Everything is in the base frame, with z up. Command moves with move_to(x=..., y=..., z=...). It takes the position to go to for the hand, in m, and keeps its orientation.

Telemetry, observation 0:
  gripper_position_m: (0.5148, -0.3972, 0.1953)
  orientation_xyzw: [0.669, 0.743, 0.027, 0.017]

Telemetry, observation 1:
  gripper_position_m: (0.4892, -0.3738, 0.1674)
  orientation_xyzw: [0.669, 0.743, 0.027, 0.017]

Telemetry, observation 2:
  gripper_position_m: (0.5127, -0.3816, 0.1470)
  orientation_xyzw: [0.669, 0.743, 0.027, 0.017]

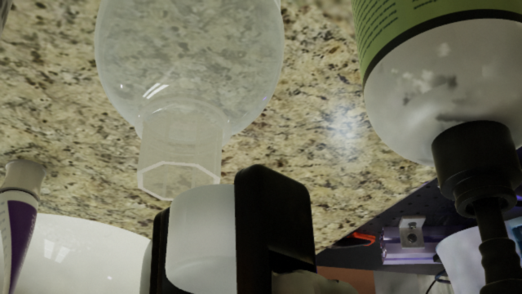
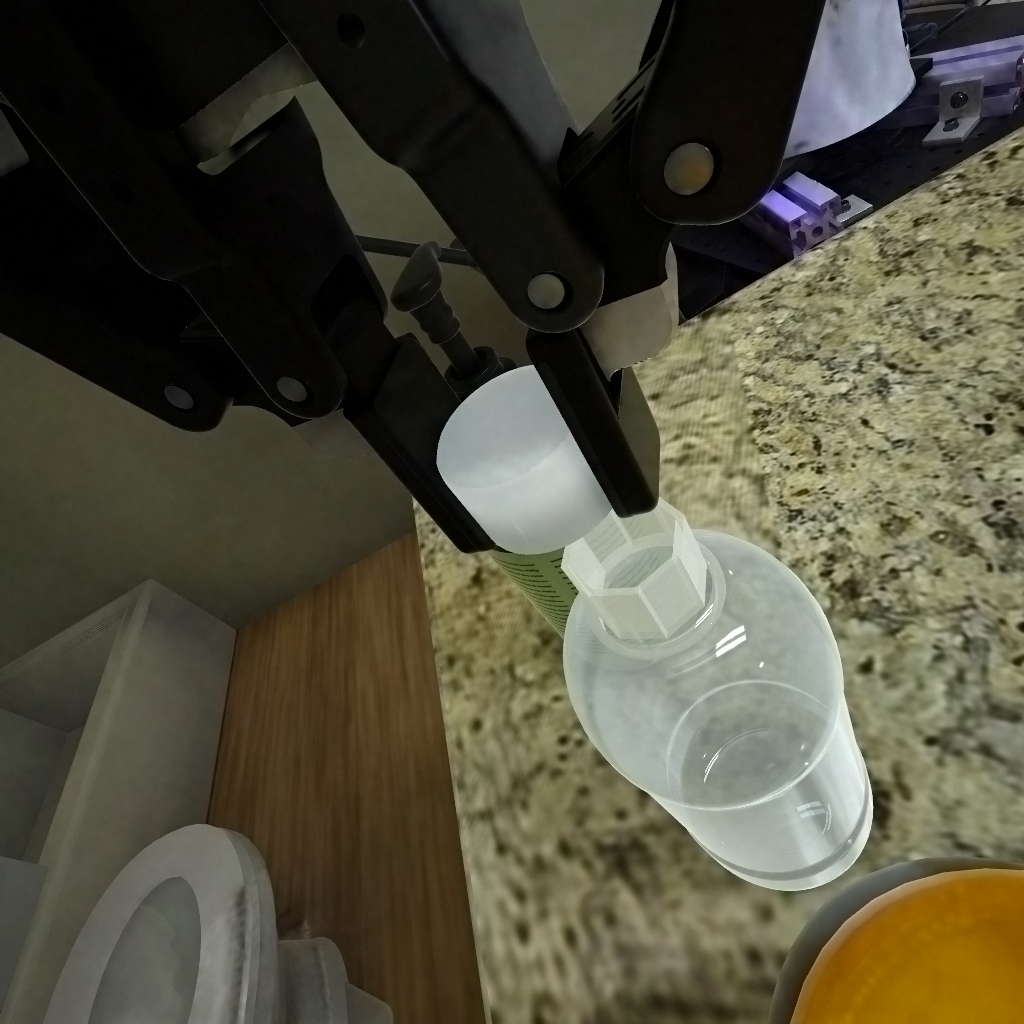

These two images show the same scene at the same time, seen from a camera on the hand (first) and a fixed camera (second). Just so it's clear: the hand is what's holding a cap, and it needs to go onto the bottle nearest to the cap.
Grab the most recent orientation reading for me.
[0.669, 0.743, 0.027, 0.017]
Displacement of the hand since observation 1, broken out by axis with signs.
(0.0235, -0.0078, -0.0204)
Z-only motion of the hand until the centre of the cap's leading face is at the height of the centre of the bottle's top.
move_to(x=0.5127, y=-0.3816, z=0.1385)
